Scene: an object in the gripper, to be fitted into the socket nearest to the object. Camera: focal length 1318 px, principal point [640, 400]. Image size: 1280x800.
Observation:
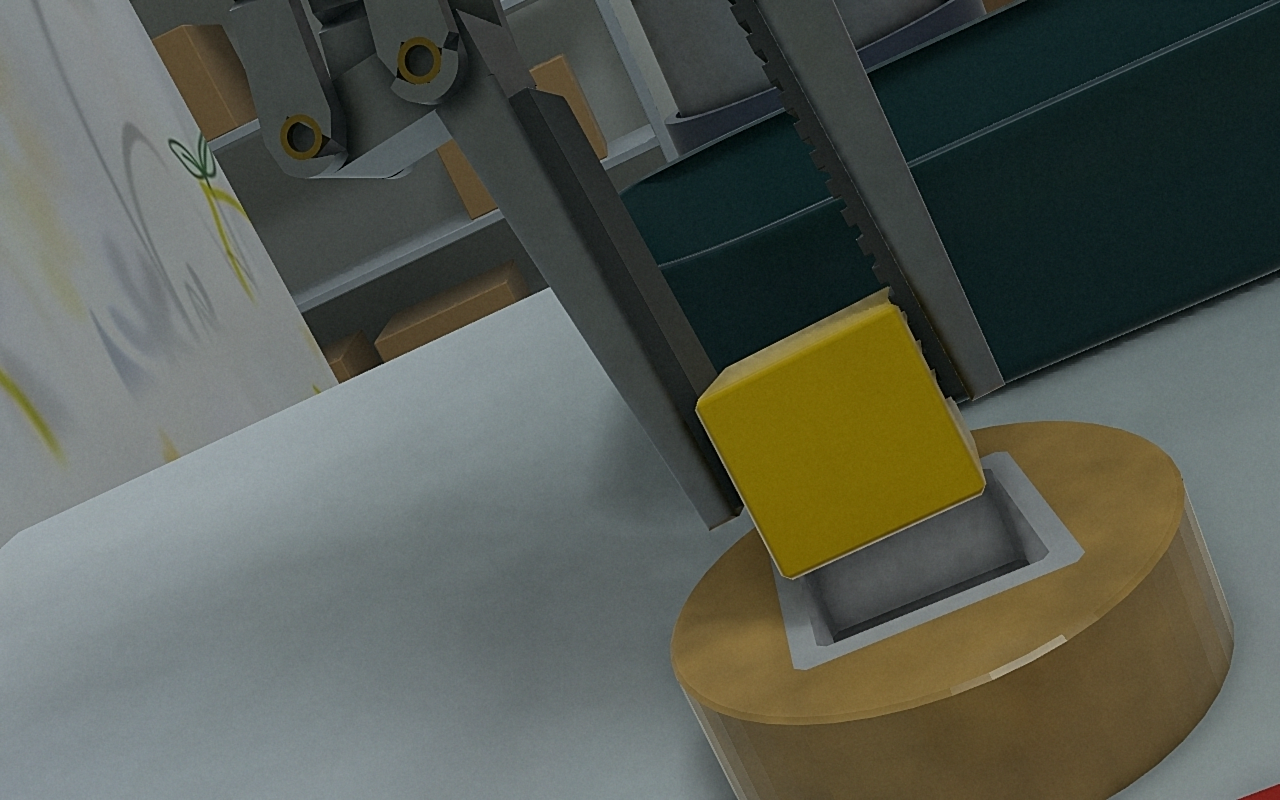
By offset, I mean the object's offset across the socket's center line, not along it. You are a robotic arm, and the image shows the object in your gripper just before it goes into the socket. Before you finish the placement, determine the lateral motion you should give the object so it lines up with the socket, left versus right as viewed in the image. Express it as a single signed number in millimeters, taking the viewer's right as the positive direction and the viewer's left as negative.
+0.7 mm

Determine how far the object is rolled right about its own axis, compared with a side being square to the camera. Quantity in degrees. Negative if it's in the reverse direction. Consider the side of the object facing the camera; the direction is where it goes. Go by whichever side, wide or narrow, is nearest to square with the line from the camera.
-7

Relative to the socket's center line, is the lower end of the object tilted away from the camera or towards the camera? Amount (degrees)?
11° towards

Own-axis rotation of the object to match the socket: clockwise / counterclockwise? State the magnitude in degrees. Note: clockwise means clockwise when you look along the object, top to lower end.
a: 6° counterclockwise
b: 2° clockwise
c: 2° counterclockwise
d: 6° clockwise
a

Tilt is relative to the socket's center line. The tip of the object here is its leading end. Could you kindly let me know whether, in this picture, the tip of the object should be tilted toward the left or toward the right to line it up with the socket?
The tip should be tilted toward the left.

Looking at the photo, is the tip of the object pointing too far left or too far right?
It's pointing too far right.

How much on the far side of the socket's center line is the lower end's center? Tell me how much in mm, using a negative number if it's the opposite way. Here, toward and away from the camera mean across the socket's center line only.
2.0

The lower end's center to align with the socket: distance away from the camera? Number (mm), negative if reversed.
-2.0
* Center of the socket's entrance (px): [909, 551]
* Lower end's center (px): [886, 511]
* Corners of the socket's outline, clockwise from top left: [791, 547], [988, 465], [1052, 555], [817, 649]
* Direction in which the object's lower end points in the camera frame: [0.46, 0.88, 0.06]
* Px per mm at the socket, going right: 7.3
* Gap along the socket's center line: 6.0 mm
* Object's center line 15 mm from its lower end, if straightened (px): [845, 417]
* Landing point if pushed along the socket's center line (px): [902, 546]
